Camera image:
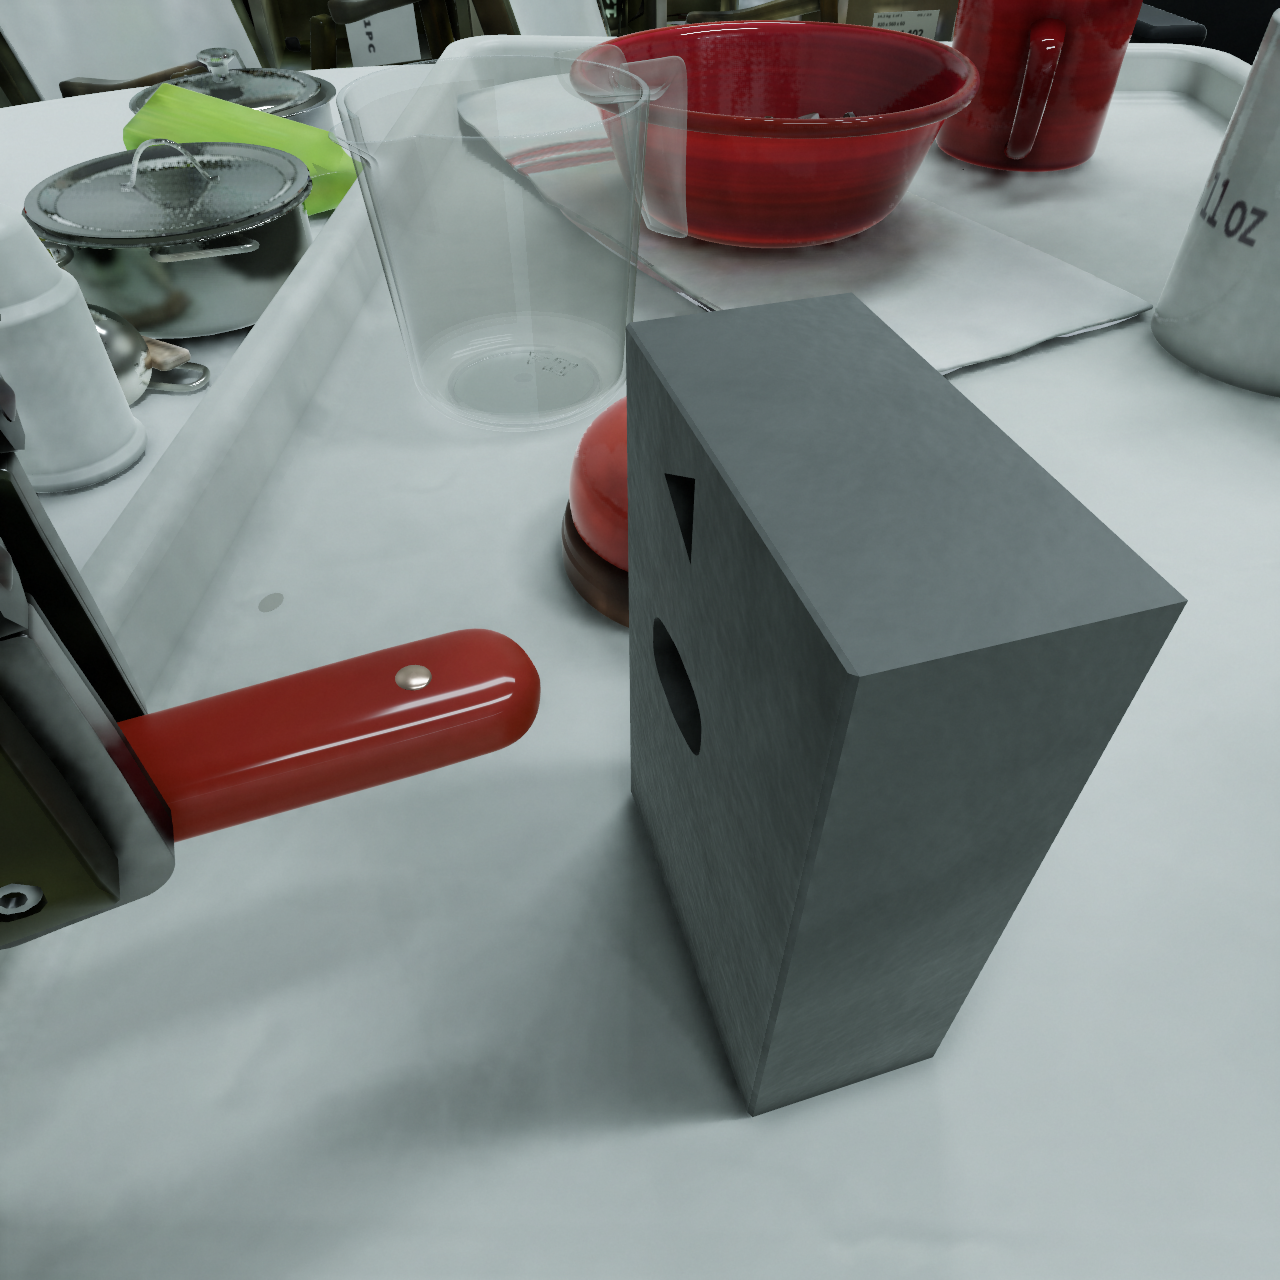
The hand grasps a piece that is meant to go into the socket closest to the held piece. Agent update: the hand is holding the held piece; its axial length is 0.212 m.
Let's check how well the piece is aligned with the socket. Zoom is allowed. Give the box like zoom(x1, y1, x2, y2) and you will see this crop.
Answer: zoom(130, 370, 820, 1060)
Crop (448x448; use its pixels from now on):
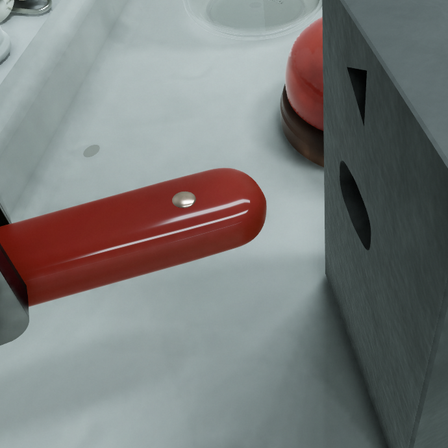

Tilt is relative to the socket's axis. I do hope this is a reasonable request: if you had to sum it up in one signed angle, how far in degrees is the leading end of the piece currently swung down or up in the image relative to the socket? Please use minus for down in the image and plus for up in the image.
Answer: +3°

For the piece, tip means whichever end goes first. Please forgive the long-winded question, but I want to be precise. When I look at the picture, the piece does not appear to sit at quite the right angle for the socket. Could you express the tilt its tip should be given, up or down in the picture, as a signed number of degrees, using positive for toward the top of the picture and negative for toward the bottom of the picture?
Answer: -3°

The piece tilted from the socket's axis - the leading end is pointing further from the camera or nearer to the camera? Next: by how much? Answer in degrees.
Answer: 11° further

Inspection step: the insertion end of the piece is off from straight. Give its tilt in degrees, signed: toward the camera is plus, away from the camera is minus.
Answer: -11°

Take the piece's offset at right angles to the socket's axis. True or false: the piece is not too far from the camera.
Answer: False

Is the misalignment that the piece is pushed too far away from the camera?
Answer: Yes
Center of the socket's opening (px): [354, 204]
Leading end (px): [263, 196]
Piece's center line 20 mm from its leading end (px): [170, 222]
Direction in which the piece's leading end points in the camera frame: [0.89, -0.24, 0.39]
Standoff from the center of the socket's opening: 1.89 cm
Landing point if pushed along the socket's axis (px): [346, 178]
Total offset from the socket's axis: 0.61 cm
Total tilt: 12°
